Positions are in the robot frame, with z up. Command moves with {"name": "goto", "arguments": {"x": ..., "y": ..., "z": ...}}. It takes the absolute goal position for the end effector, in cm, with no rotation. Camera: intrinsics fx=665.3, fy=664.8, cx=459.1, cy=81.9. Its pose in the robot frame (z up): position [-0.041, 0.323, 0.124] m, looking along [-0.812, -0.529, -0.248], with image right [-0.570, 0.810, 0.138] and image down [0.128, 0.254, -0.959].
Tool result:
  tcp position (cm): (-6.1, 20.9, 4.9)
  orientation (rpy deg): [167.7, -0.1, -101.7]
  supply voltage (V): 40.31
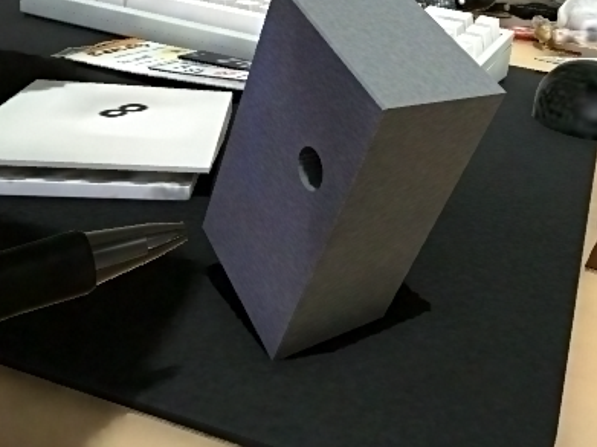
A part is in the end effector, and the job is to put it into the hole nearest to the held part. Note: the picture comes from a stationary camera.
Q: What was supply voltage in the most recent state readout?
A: 40.31 V
